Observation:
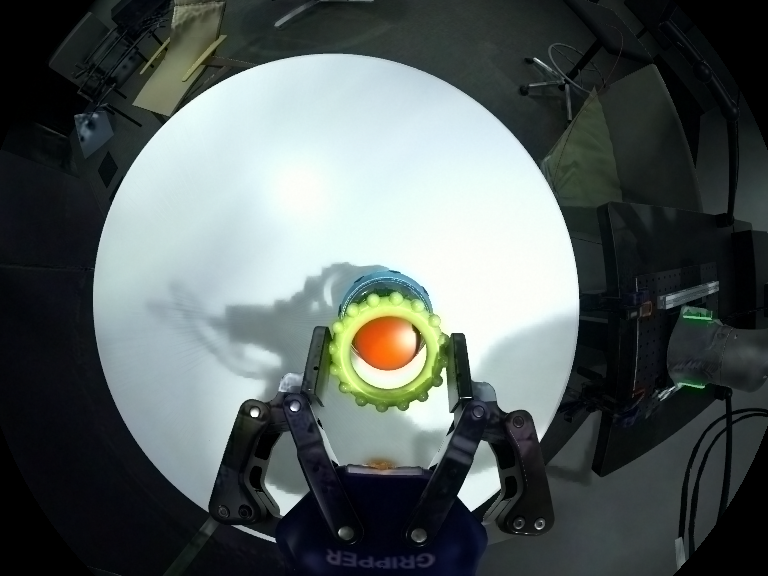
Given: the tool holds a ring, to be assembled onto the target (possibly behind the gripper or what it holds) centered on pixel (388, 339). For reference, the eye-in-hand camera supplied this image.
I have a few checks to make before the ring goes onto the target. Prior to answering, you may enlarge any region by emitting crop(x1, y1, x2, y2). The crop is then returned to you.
crop(280, 220, 480, 420)
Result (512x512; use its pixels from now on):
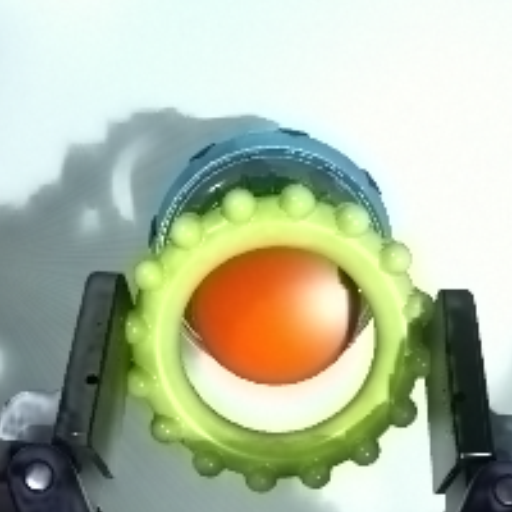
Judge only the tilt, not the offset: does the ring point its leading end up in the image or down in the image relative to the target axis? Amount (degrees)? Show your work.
Leading end at (277, 334)
10 mm back along its center line: (277, 346)
If it were straight, that would be at (277, 345)
The difference has a component of 1.8 px down in the image
At about 4.62 px/mm, that's 1.8 / 4.62 = 0.4 mm
Its back end leans asin(0.4 / 10) = 2° that way, so its leading end points up in the image
Final answer: up, 2°
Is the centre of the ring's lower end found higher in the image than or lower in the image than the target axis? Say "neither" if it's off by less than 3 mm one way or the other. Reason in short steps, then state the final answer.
Leading end at (277, 334), target at (276, 306)
Gap along the axis ≈ 8.4 mm
Pushed straight on, it lands at (276, 326)
Its miss has a component of 20.2 px down in the image
Scale that way ≈ 4.18 px/mm
Offset = 20.2 / 4.18 = 4.8 mm
Final answer: lower
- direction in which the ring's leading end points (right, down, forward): [0.00, -0.03, 1.00]
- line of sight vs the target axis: 10°
